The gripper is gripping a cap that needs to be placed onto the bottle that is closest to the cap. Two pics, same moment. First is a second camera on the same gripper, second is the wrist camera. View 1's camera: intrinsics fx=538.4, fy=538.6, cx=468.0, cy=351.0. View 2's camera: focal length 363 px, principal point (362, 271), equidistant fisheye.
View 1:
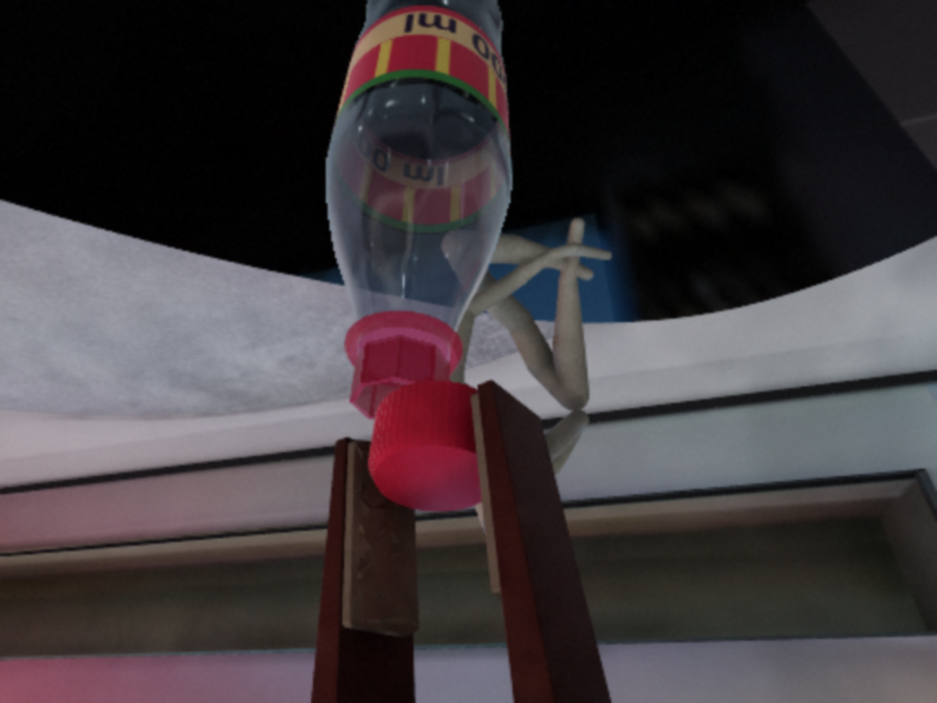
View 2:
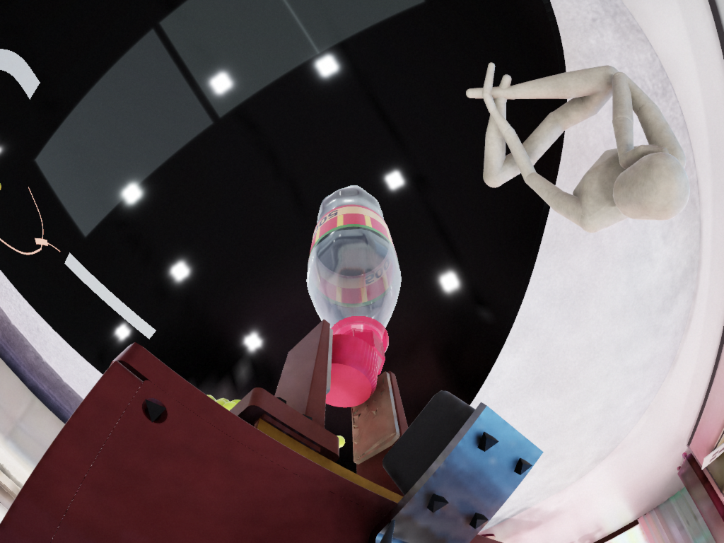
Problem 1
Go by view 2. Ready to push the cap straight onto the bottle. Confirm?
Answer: No. Tilt the cap's back end 10 deg right, pivoting on its leading end. Shift the cap 7 mm right and 10 mm farther from the camera. Then guide it straight on.
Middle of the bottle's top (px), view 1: (399, 403)
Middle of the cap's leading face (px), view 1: (439, 422)
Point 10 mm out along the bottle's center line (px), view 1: (395, 439)
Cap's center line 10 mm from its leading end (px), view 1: (437, 457)
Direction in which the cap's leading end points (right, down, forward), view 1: [0.00, -0.71, 0.70]
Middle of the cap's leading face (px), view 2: (344, 360)
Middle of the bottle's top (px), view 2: (359, 363)
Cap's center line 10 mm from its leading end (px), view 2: (341, 376)
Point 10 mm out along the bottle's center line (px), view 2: (360, 378)
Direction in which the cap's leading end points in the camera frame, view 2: [0.12, -0.49, 0.86]
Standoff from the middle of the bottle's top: 8 mm
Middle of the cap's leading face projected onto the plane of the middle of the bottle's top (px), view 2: (344, 349)
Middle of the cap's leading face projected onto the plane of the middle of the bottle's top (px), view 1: (440, 394)
